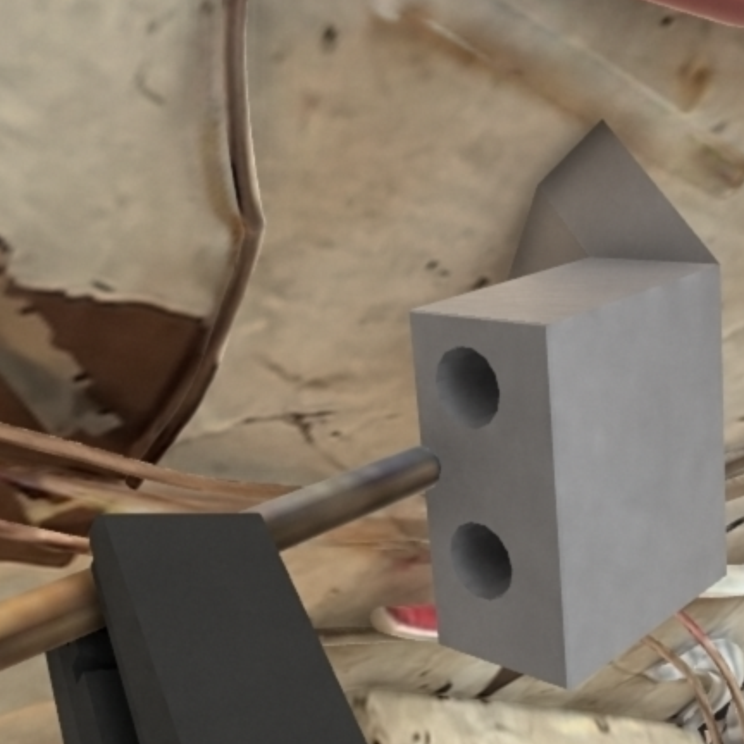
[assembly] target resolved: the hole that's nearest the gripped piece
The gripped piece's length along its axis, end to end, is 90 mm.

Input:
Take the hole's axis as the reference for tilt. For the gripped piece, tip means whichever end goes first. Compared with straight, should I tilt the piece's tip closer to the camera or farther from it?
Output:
Closer to the camera.
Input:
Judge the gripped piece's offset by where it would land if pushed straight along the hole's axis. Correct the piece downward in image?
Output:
No
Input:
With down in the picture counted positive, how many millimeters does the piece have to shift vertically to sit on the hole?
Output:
-7 mm
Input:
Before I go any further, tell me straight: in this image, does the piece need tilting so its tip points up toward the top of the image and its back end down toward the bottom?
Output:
Yes
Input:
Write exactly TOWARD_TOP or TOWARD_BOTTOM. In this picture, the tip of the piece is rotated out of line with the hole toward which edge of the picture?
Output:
TOWARD_BOTTOM
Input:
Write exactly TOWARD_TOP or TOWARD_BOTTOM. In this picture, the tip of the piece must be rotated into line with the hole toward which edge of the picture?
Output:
TOWARD_TOP
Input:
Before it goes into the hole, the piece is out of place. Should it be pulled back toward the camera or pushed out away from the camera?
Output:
Pulled back
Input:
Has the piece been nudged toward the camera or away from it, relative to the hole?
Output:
Away from it
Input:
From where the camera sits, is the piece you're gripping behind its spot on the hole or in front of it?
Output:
Behind
